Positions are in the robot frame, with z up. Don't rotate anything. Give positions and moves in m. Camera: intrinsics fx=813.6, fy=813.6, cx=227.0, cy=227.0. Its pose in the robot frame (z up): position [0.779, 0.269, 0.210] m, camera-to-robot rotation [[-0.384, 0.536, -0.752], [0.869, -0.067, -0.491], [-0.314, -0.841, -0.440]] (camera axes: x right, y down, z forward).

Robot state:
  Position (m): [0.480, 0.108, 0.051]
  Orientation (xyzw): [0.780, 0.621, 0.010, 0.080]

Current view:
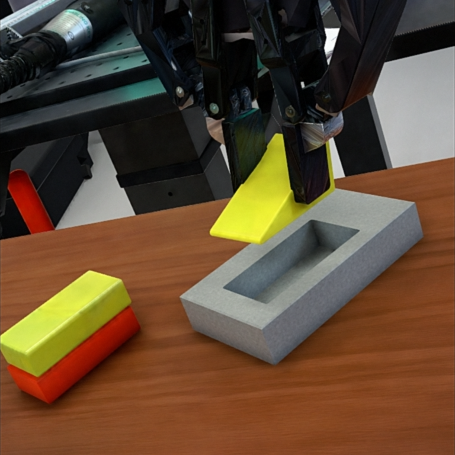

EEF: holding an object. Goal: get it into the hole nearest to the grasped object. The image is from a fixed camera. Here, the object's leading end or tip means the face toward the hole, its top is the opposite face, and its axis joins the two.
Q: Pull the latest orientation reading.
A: [0.780, 0.621, 0.010, 0.080]
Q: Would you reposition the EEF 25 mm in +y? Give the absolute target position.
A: [0.480, 0.133, 0.051]
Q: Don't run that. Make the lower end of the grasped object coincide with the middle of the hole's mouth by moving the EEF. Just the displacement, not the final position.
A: [0.000, 0.001, -0.026]
